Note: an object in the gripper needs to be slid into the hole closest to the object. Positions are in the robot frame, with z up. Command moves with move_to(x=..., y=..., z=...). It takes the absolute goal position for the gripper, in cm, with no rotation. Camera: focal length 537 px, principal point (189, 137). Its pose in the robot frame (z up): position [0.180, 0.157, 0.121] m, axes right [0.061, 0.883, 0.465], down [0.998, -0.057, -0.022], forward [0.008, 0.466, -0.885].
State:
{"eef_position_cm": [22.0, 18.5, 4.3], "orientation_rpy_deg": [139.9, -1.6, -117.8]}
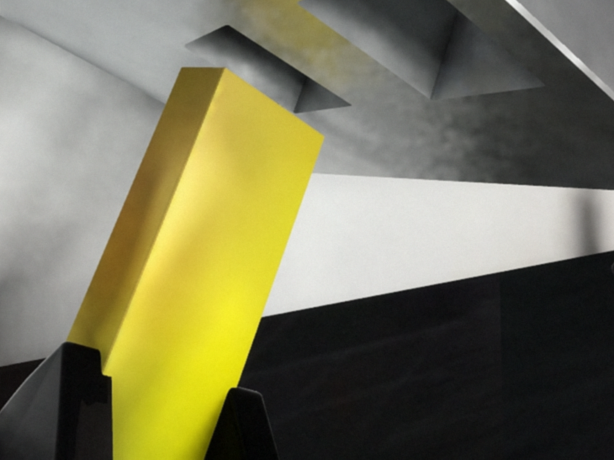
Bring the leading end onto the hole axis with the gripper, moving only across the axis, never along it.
move_to(x=22.0, y=18.5, z=4.3)
